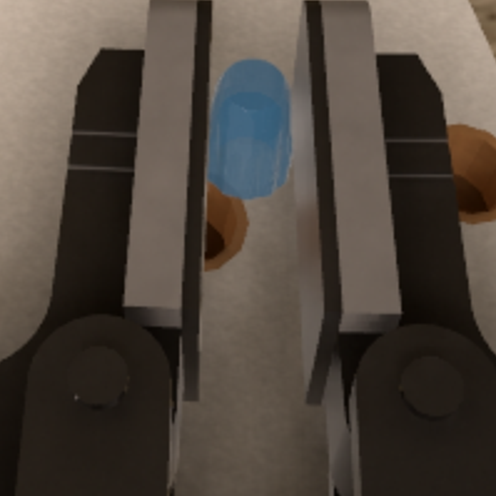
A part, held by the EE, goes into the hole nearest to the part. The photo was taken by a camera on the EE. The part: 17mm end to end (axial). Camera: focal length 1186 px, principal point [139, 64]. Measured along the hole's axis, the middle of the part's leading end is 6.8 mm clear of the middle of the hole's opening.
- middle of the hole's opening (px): [189, 218]
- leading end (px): [246, 163]
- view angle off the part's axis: 32 degrees
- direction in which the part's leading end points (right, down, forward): [0.03, 0.60, 0.80]
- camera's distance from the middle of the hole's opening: 15.3 cm
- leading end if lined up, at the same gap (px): [194, 194]
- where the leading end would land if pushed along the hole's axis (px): [240, 188]

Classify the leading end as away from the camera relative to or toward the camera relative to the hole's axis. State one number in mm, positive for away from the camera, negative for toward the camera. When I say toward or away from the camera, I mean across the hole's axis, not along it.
6

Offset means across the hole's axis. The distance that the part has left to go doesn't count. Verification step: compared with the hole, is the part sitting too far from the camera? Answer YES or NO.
YES

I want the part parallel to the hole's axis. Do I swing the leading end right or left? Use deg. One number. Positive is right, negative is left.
-5
